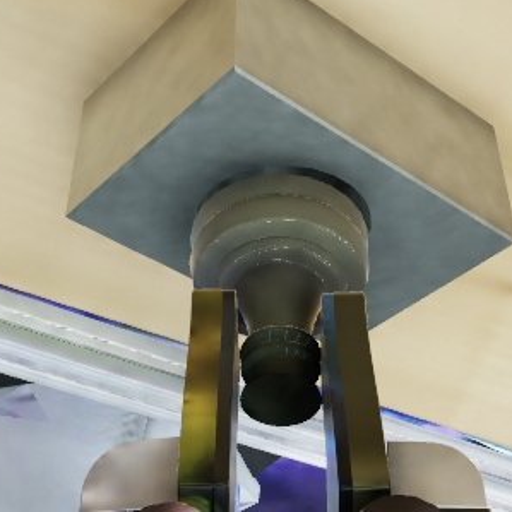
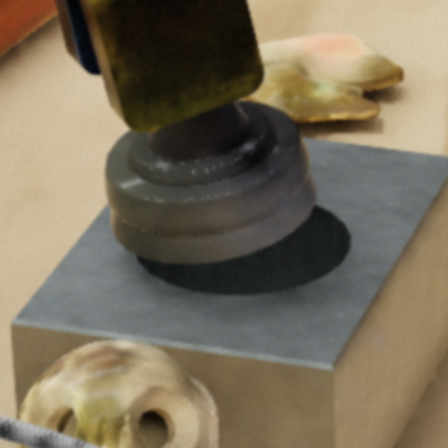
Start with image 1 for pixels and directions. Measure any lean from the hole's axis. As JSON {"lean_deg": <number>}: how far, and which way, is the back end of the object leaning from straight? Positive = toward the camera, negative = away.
{"lean_deg": 9}
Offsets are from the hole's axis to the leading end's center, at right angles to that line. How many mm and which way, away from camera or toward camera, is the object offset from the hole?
4.6 mm toward the camera.
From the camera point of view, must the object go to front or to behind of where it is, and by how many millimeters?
To behind, 4.6 mm
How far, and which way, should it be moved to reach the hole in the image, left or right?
0.6 mm right
